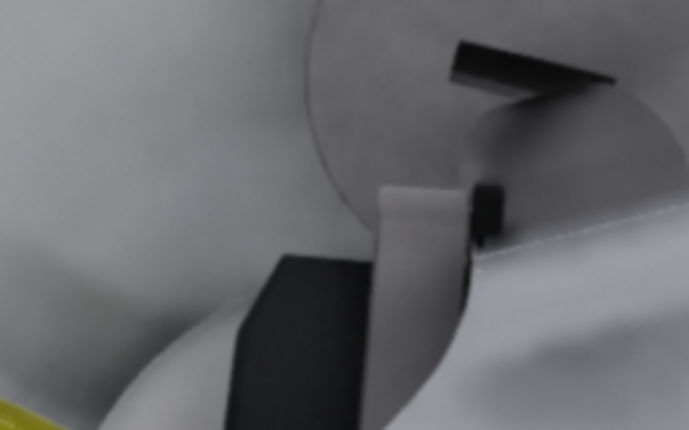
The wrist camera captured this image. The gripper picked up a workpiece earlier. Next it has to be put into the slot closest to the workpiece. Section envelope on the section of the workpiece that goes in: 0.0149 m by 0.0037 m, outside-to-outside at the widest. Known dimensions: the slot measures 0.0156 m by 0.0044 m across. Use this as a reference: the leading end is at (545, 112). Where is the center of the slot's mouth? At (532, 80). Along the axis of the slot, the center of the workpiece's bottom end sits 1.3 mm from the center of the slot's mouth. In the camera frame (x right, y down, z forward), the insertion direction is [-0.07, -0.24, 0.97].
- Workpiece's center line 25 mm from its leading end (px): (550, 132)
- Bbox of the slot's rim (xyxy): [447, 39, 617, 120]
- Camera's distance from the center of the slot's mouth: 23.5 cm
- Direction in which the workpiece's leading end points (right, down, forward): [0.01, -0.01, 1.00]
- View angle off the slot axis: 17°
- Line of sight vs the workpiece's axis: 4°
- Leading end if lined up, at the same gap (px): (533, 84)
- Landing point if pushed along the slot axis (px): (543, 108)

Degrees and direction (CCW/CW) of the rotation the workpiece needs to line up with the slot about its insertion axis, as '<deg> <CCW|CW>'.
29 CW

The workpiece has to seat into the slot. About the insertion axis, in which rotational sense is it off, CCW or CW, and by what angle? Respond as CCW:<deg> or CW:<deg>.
CCW:29

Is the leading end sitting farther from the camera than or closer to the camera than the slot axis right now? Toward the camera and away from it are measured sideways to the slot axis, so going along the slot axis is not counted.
Farther

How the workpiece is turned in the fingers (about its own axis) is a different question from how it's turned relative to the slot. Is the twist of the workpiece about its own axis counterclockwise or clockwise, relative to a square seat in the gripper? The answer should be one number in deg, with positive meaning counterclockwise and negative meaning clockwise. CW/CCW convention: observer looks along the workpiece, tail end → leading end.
19

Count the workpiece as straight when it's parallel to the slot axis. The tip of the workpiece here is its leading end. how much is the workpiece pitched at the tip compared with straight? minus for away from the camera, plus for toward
-14°

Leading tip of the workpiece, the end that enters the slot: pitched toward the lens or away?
Away
